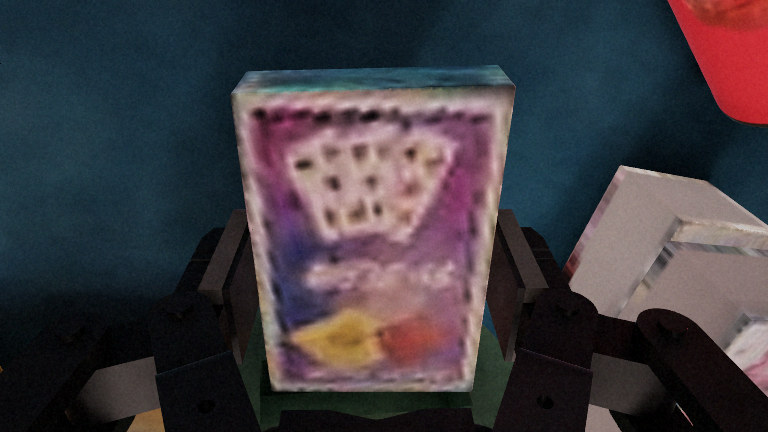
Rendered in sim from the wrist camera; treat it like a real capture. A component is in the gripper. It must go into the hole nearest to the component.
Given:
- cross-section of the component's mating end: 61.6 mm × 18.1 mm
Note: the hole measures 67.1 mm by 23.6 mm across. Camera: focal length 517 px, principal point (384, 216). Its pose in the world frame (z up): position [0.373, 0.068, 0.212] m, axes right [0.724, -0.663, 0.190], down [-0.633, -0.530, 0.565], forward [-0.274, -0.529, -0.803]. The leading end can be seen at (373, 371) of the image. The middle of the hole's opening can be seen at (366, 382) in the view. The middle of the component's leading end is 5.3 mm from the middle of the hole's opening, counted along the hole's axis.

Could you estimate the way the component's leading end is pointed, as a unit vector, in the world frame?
[-0.69, -0.72, 0.09]
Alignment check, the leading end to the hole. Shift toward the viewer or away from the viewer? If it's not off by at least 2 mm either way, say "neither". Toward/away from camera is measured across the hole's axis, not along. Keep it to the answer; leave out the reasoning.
neither
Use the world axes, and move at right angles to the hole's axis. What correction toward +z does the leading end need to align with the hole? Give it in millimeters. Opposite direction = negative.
-0.1
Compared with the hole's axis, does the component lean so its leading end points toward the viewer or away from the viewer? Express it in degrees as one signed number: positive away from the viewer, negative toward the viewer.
-3
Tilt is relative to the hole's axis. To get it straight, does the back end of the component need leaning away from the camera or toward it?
Toward the camera
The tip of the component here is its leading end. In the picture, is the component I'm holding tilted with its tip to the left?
No
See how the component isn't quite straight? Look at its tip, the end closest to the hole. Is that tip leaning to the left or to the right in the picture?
Right
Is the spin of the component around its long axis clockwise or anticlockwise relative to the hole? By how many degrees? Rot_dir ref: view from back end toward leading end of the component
Clockwise, 10°
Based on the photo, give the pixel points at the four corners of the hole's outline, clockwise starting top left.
(259, 360), (452, 348), (474, 405), (259, 424)
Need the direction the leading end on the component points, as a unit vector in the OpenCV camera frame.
[-0.01, 0.87, 0.50]
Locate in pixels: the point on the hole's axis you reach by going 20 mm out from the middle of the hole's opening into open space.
(373, 339)
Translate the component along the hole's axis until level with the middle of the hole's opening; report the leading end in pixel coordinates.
(371, 382)
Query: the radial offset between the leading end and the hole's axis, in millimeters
1.8 mm
